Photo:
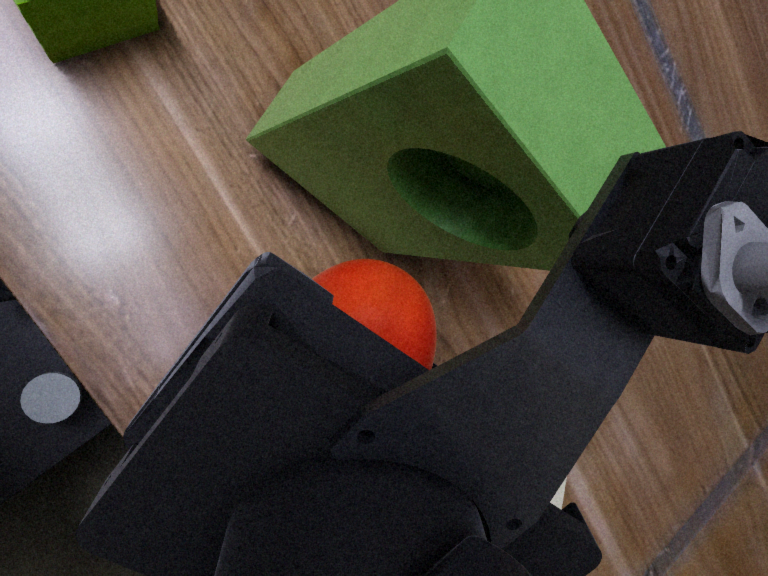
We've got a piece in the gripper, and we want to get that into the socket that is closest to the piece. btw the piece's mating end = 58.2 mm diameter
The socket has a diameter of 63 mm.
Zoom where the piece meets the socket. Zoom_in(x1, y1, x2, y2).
zoom_in(270, 90, 560, 380)
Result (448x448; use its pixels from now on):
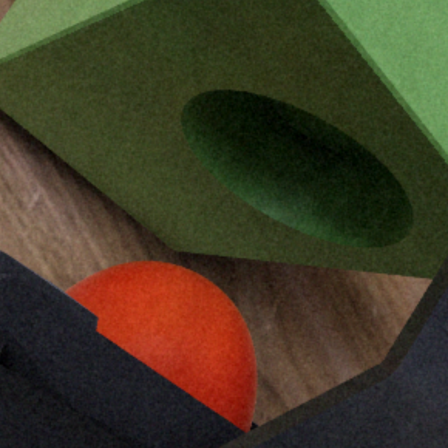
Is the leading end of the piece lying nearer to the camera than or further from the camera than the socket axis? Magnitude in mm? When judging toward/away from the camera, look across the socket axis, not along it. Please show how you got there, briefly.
Leading end at (199, 278), socket at (291, 176)
Gap along the axis ≈ 31.5 mm
Pushed straight in, it lands at (258, 177)
Its miss has a component of 17.6 px further from the camera
Scale that way ≈ 1.61 px/mm
Offset = 17.6 / 1.61 = 10.9 mm
Final answer: 10.9 mm further
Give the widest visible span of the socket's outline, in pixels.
258
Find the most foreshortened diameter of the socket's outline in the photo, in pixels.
110
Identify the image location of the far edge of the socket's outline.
(266, 215)
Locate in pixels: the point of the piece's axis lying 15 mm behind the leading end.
(170, 329)
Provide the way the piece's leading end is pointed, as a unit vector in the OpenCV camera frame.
[0.49, -0.85, 0.18]
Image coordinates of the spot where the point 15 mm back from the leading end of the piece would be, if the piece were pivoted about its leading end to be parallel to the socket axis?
(170, 328)
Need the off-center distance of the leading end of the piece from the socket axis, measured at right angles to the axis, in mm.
13.1
